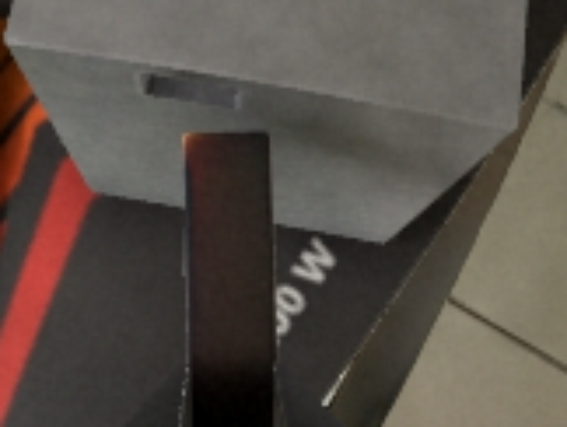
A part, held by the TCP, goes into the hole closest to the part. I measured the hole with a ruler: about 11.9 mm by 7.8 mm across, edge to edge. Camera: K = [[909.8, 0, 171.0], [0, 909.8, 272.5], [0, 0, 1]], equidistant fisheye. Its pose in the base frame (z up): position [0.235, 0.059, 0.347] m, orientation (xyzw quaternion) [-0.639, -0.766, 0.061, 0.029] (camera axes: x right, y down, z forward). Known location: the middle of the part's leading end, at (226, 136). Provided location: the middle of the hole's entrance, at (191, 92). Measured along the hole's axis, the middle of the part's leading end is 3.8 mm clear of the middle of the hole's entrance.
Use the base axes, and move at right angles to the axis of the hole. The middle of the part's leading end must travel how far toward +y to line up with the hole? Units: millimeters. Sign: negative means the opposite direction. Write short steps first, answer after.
Move to the right ≈ -4.9 mm, along [0.00, 1.00, -0.05]
Move away from the viewer ≈ -2.7 mm, along [0.00, -0.05, -1.00]
y: -4.9 × 1.0 + -2.7 × -0.05 = -4.8 mm
=> -4.8

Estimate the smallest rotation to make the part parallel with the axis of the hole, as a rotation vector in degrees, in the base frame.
[0, 0, -11]

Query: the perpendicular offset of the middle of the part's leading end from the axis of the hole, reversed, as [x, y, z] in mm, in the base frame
[0.0, -4.8, 2.9]

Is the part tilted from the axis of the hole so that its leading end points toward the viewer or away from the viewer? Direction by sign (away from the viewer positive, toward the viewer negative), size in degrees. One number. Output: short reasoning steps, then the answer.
If it were straight, the part would be seen about 74° from end-on
It's seen about 74° from end-on
Its tail end leans 74 - 74 = 0°
=> 0

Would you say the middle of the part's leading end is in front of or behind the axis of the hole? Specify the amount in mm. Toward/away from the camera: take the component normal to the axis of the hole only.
behind, 2.7 mm

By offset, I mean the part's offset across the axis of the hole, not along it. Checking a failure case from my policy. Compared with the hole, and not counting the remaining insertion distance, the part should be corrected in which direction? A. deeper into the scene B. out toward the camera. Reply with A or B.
B

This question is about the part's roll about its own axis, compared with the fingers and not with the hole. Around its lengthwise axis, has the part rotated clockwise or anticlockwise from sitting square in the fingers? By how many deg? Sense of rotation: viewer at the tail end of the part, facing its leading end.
clockwise, 1°

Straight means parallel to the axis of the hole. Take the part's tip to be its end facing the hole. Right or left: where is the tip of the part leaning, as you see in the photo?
left

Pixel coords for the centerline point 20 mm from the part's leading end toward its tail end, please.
(230, 305)

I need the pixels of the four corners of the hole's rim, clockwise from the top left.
(139, 72), (243, 89), (241, 110), (144, 94)

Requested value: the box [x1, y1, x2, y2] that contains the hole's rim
[139, 72, 243, 110]

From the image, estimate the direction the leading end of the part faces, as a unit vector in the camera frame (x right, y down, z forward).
[-0.01, -0.99, 0.13]

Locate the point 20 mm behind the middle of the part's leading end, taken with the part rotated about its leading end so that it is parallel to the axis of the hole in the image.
(196, 302)

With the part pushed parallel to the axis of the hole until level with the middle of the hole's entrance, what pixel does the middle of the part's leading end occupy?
(231, 106)
